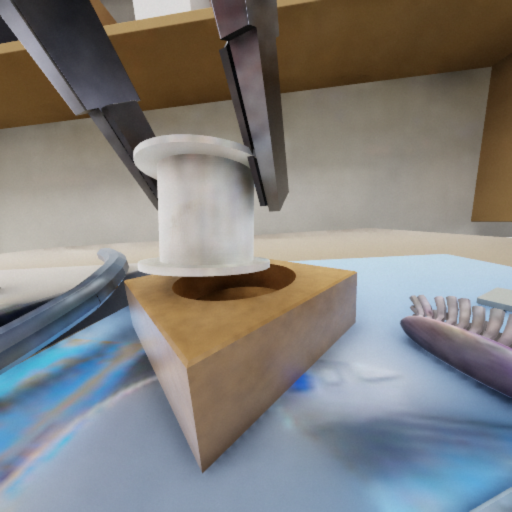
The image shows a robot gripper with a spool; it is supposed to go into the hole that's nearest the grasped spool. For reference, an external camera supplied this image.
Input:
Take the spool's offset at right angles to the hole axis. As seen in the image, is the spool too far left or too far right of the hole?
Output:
Too far left
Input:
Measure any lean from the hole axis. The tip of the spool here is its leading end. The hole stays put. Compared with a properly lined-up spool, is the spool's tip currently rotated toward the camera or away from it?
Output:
The tip is rotated 5° toward the camera.
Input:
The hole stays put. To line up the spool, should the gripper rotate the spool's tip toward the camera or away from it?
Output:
Rotate the tip 5° away from the camera.
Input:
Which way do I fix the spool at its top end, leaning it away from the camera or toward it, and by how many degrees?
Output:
Toward the camera, 5°
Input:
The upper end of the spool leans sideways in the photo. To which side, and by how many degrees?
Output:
Right, 5°
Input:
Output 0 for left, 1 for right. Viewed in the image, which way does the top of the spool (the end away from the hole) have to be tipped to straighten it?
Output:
0
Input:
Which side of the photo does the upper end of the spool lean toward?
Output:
The right.
